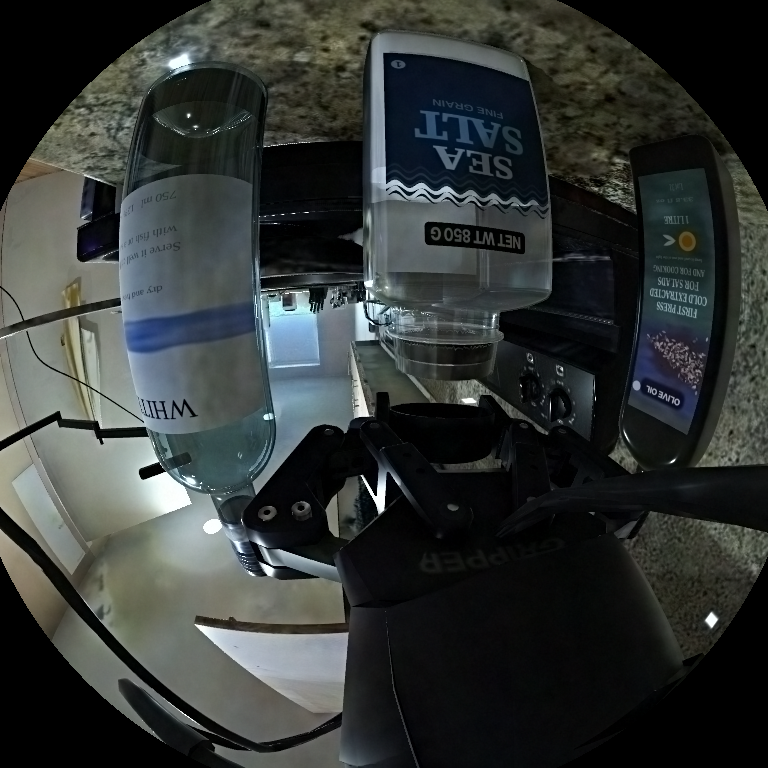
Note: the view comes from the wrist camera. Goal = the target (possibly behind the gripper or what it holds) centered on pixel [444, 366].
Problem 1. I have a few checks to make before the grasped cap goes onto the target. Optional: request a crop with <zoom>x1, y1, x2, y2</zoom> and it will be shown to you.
<zoom>360, 300, 540, 480</zoom>
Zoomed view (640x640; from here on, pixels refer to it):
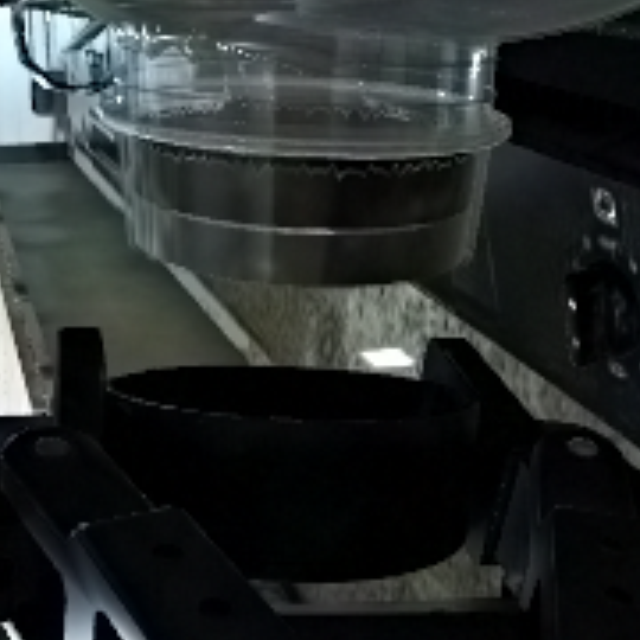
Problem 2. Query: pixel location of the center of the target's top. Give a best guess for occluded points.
[300, 236]
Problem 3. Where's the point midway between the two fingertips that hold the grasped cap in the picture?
[261, 374]
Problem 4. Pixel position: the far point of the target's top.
[301, 197]
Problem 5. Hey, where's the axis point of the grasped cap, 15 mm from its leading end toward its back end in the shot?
[283, 490]
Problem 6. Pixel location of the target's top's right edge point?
[473, 245]
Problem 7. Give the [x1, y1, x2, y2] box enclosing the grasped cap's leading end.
[100, 364, 479, 422]
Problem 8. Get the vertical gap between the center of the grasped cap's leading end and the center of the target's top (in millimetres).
21.9
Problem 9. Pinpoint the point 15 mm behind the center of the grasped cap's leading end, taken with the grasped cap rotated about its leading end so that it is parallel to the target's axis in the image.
[283, 480]
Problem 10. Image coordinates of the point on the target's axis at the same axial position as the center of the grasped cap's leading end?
[292, 382]
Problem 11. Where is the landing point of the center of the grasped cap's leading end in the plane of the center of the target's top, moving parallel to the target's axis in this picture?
[297, 240]
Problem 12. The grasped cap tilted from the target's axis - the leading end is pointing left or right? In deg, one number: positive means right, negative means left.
-1
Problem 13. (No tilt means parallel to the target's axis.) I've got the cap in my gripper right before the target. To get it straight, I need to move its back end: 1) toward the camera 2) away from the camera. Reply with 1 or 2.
2
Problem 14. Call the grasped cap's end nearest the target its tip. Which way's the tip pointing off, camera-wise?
Away from the camera.
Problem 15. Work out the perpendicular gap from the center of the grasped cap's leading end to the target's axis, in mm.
2.5
